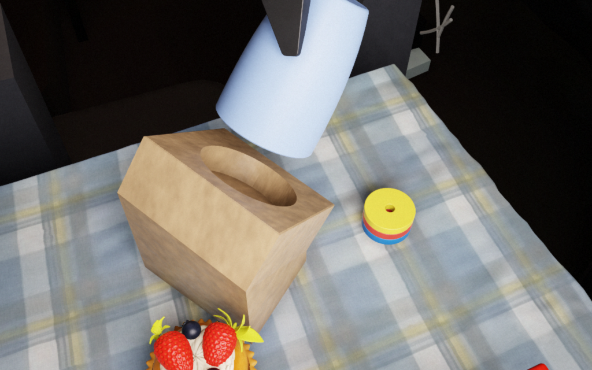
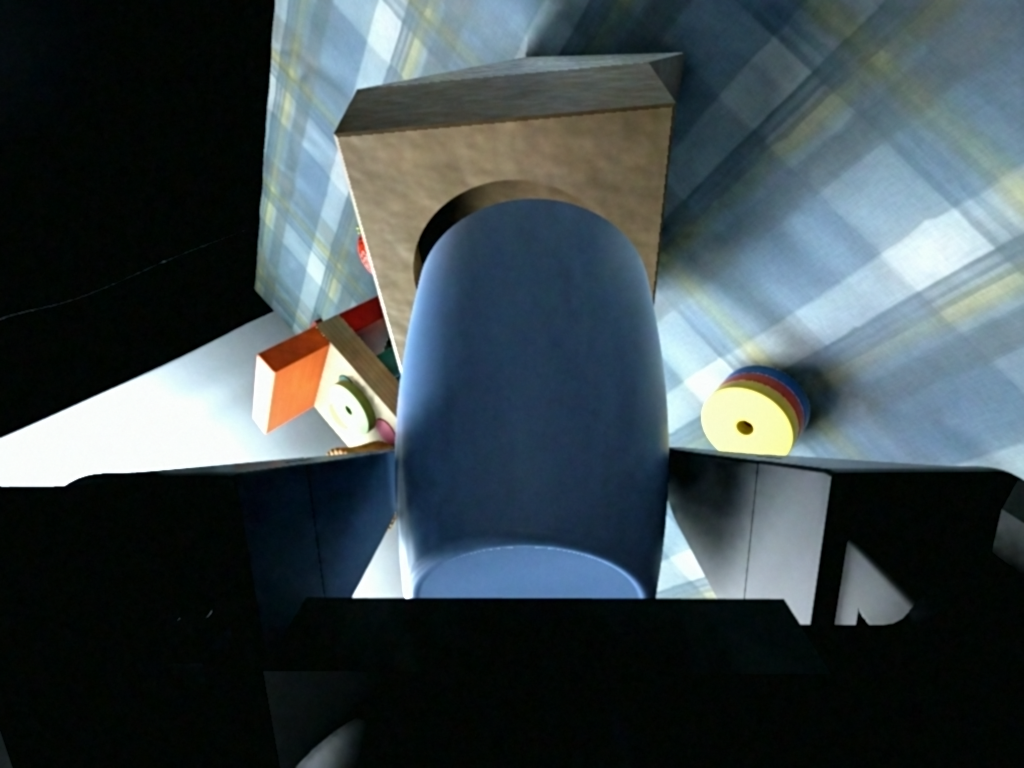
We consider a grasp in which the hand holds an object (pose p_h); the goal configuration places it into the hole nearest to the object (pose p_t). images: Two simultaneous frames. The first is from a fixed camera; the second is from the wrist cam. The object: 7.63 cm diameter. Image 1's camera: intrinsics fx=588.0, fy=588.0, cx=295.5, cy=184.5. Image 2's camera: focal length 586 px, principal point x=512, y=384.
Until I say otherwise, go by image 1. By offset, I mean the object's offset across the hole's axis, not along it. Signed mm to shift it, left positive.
-6.4 mm
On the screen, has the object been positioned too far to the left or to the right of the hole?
It has been positioned too far to the left.
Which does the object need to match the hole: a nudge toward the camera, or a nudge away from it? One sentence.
It needs a nudge toward the camera.
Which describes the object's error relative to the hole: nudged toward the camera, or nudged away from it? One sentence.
It's nudged away from the camera.
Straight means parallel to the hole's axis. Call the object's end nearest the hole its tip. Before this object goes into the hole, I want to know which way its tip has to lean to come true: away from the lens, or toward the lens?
Toward the lens
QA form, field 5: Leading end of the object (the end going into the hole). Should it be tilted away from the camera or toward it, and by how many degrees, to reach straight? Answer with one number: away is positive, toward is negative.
-3.3°
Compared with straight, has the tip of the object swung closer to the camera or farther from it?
farther
